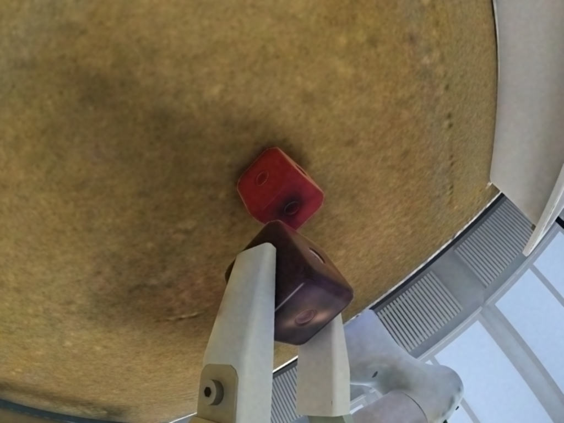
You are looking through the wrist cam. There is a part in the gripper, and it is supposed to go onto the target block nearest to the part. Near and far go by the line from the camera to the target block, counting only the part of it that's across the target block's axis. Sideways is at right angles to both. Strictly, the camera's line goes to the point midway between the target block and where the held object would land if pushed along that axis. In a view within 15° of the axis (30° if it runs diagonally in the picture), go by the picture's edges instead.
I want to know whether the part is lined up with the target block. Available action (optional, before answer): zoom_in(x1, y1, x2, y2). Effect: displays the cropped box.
zoom_in(130, 110, 350, 330)
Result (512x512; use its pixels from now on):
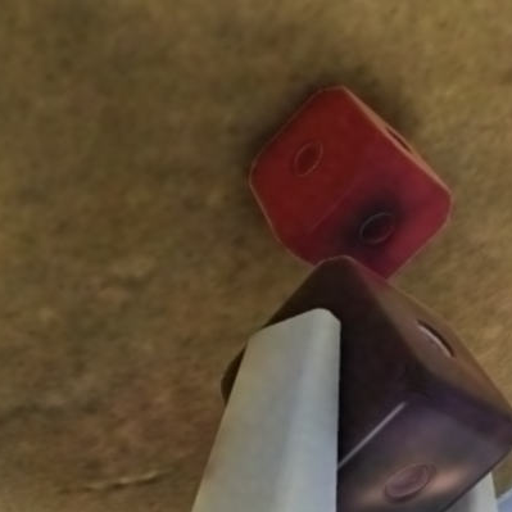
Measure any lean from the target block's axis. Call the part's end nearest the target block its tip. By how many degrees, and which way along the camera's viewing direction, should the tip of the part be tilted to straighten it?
7.6° toward the camera
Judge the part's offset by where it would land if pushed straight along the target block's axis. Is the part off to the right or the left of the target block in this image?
The left
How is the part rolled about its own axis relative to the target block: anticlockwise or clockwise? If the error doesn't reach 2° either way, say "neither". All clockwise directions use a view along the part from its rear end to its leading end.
neither
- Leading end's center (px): (332, 345)
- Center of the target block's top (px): (379, 230)
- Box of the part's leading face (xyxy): [211, 242, 443, 426]
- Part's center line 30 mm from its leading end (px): (395, 458)
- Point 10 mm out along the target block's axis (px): (399, 258)
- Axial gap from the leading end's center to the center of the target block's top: 23.5 mm
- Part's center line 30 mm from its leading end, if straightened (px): (398, 469)
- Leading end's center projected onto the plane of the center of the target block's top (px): (292, 268)
